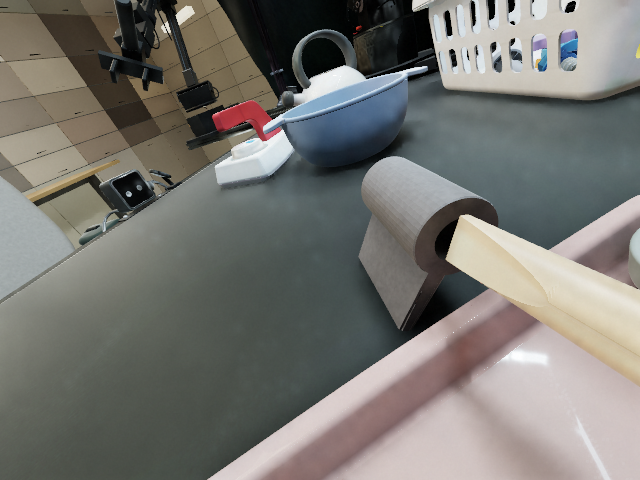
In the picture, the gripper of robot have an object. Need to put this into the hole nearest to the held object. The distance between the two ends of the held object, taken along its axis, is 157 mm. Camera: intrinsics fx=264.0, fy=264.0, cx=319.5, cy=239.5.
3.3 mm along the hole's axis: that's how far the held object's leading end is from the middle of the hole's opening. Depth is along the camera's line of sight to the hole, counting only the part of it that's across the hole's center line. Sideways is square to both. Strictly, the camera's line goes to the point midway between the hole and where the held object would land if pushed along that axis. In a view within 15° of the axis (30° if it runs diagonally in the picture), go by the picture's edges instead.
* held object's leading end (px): (456, 237)
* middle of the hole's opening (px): (456, 239)
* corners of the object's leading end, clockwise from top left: (458, 214), (469, 213), (454, 258), (443, 259)
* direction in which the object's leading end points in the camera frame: [-0.33, -0.42, 0.84]
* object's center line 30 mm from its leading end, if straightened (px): (569, 325)
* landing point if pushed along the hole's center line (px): (448, 231)
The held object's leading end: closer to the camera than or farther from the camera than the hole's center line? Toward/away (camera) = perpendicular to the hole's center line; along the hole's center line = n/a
closer
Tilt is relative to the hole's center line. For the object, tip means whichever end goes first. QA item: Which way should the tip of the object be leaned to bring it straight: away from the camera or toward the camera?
The tip should be leaned 5.0° away from the camera.
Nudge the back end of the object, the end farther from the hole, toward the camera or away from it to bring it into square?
Toward the camera
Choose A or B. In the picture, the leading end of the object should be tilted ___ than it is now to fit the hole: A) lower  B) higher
B
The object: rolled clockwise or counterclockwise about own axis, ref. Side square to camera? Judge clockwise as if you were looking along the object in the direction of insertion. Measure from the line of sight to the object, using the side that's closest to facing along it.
counterclockwise
